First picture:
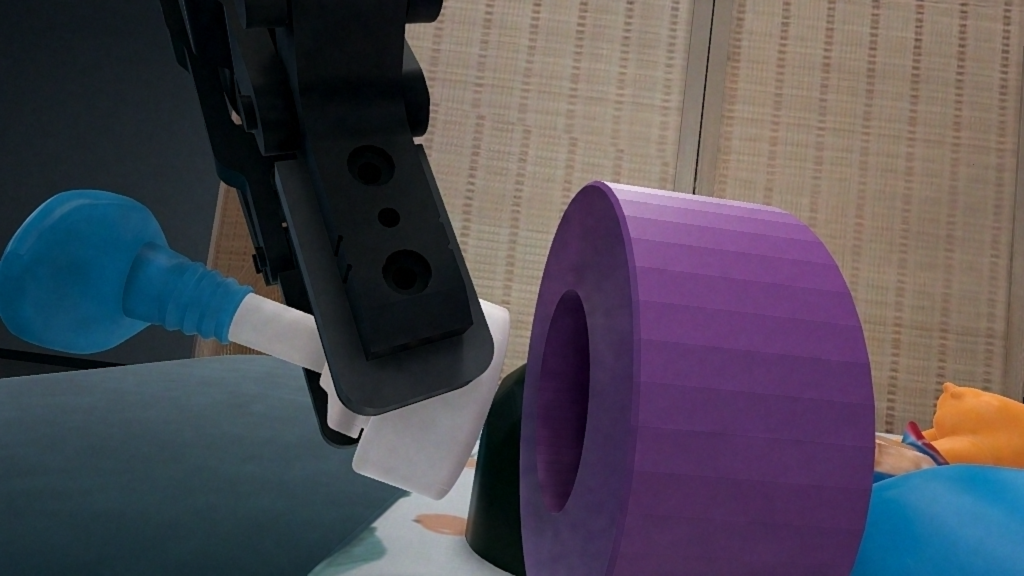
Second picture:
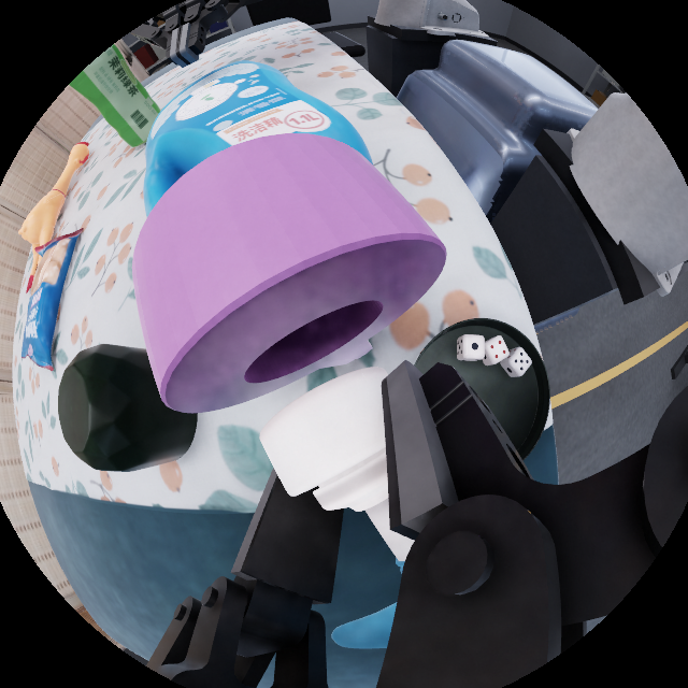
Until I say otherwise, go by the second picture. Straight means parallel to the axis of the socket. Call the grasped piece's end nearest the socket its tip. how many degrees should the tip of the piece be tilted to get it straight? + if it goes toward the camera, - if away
+15°

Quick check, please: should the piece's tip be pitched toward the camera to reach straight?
Yes

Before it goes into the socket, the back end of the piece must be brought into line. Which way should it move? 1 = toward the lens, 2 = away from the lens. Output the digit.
2

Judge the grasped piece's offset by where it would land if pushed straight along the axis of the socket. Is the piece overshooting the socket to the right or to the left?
left

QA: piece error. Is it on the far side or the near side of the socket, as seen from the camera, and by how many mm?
Far side, 3.9 mm
